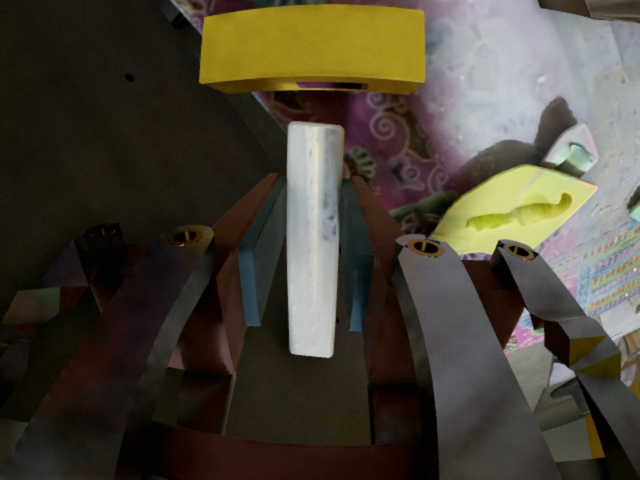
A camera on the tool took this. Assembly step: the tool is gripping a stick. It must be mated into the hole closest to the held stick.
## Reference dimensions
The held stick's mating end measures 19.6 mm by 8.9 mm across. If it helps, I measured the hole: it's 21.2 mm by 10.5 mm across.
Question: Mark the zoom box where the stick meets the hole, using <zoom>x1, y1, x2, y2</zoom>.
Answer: <zoom>130, 70, 460, 400</zoom>
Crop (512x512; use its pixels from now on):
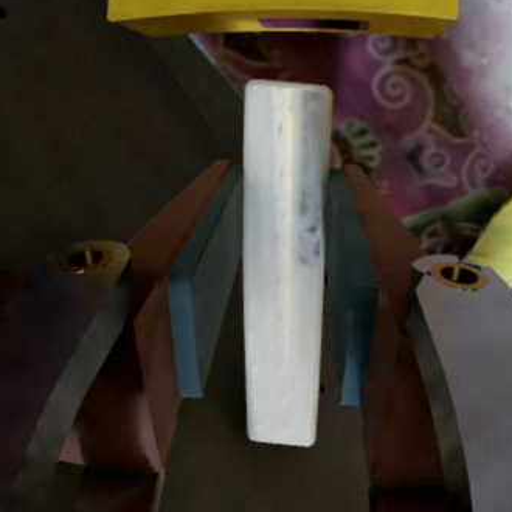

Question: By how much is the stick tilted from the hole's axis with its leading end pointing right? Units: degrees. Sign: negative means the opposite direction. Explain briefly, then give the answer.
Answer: Leading end at (288, 80)
50 mm back along its center line: (281, 287)
If it were straight, that would be at (283, 287)
The difference has a component of 1.8 px left
At about 4.02 px/mm, that's 1.8 / 4.02 = 0.4 mm
Its rear end leans asin(0.4 / 50) = 0° that way
Final answer: 0

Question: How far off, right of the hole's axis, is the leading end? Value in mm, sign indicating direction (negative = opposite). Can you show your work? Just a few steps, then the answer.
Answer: Leading end at (288, 80), hole at (314, 23)
Gap along the axis ≈ 14.7 mm
Pushed straight in, it lands at (290, 19)
Its miss has a component of 24.5 px left
Scale that way ≈ 4.31 px/mm
Offset = 24.5 / 4.31 = 5.7 mm
Final answer: -5.7

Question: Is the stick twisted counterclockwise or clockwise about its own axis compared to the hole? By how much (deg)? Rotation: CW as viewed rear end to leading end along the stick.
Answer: 4° clockwise

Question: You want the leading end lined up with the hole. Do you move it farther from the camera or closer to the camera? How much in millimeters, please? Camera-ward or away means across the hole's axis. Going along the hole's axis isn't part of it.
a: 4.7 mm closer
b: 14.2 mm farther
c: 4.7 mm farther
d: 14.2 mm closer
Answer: c
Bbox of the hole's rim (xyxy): [266, 19, 359, 29]
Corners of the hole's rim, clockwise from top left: (266, 19), (359, 21), (358, 29), (273, 27)
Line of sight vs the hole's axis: 78°
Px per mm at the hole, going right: 4.2
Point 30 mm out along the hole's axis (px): (310, 145)
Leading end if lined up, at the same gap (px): (312, 83)
